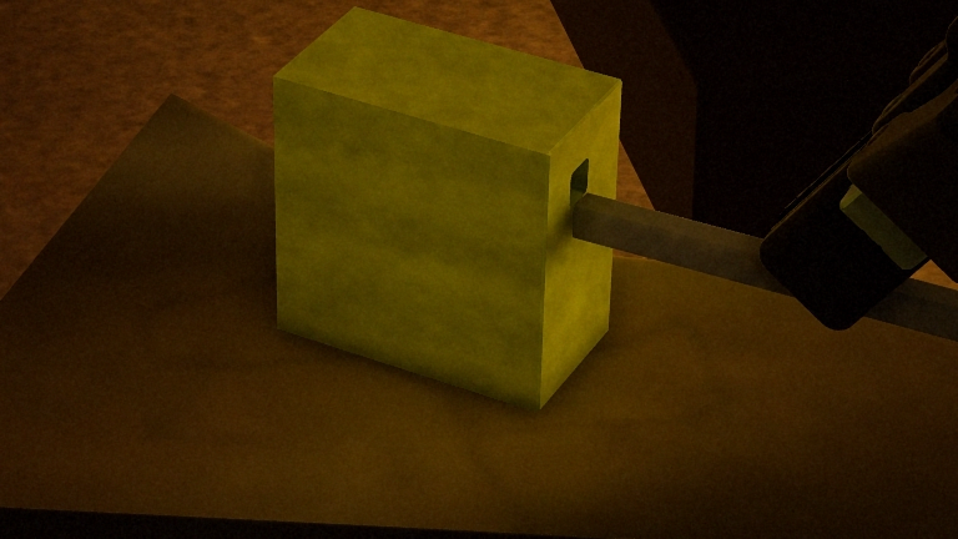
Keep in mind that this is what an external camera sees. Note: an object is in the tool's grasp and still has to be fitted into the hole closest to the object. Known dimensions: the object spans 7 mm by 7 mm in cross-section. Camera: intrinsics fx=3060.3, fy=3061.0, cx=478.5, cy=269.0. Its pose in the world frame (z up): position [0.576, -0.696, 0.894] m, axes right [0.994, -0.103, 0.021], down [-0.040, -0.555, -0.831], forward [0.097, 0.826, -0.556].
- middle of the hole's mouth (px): (579, 182)
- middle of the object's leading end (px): (580, 215)
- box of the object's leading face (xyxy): [572, 190, 589, 240]
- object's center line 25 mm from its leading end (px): (704, 248)
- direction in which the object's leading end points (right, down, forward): [-0.89, -0.25, 0.38]
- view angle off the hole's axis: 69 deg
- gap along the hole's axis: 1 mm
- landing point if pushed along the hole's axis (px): (573, 213)
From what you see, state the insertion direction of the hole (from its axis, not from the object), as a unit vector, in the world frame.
[-0.84, 0.55, 0.00]
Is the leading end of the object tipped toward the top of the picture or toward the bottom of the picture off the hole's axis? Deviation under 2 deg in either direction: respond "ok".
ok
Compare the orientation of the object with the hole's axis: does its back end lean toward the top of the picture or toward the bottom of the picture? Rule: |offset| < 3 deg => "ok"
ok
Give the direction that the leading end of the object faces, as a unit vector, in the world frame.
[-0.84, 0.55, -0.03]
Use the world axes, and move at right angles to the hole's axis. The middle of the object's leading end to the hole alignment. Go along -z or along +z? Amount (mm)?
6 mm +z
